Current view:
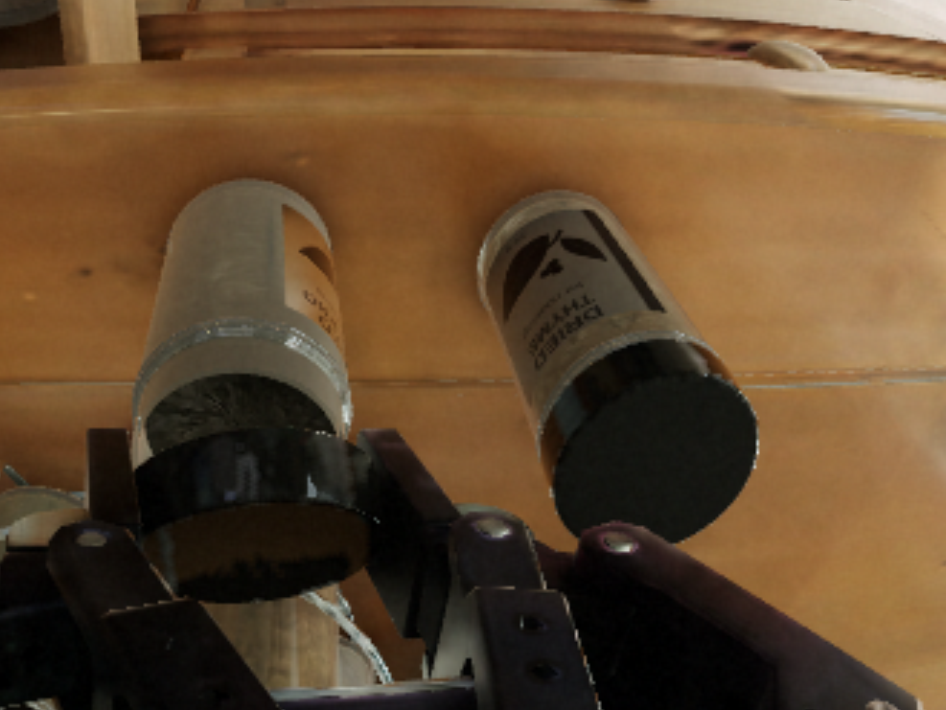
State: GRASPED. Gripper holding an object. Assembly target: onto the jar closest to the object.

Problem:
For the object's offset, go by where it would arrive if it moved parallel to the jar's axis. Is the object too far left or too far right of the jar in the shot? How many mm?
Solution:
Right, 2.2 mm

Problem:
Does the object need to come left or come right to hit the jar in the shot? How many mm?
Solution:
Left, 2.2 mm

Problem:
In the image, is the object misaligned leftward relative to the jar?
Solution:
No

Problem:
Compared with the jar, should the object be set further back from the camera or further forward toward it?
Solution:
Further back

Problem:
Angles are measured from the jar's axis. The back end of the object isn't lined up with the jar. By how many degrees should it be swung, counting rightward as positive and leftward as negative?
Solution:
-8°

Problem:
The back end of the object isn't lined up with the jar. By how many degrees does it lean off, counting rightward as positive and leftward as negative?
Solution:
+8°

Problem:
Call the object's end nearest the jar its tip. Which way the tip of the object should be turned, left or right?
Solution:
It should be turned to the right.

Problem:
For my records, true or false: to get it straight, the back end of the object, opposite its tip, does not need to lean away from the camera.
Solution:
True

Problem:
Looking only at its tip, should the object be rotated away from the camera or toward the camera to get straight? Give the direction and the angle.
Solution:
Away from the camera, 23°

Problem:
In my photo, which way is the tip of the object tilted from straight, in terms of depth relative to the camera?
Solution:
Toward the camera
